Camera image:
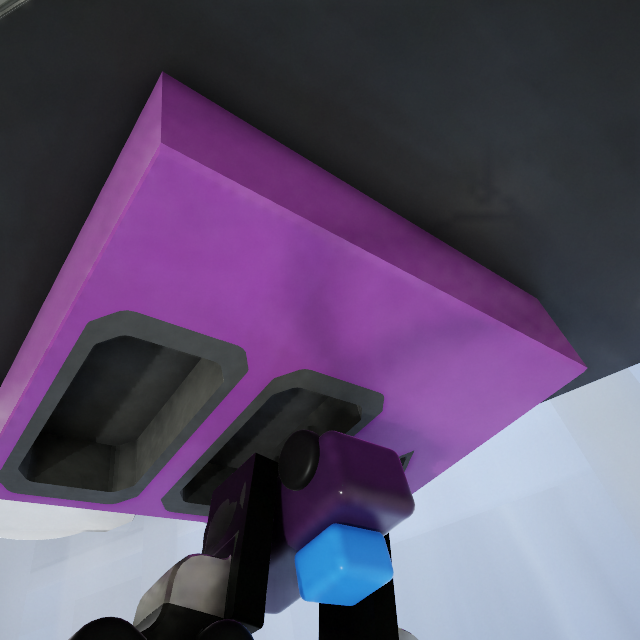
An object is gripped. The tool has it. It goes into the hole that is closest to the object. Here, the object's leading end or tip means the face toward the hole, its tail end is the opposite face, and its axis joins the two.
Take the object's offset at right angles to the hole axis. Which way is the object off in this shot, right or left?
It's off to the right.
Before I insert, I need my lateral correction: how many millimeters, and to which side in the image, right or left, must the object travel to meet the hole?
5.7 mm, left
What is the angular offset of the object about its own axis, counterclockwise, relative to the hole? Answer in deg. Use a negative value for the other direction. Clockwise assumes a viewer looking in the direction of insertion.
-1
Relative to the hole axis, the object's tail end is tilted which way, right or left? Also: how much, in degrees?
left, 1°
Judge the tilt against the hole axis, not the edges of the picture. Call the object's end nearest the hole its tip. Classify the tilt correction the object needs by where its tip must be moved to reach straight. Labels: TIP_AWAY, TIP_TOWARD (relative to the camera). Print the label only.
TIP_TOWARD
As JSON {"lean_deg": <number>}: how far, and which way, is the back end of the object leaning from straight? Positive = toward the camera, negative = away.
{"lean_deg": 4}
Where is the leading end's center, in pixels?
(293, 484)
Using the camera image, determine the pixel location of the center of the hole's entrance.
(267, 456)
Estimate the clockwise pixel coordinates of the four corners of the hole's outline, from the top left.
(284, 382), (372, 409), (256, 511), (171, 500)
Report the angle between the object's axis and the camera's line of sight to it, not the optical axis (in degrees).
59°
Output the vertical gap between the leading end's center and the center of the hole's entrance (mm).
9.5 mm
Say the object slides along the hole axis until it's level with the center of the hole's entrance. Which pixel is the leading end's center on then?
(288, 453)
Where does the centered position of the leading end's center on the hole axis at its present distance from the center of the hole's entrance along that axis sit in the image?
(272, 488)
